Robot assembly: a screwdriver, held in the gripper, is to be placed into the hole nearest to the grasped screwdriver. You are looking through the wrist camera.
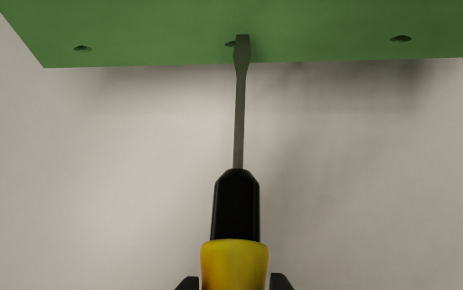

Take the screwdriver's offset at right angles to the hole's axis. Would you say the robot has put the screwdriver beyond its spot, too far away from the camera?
No

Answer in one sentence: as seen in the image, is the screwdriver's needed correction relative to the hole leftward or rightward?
Its needed correction is leftward.
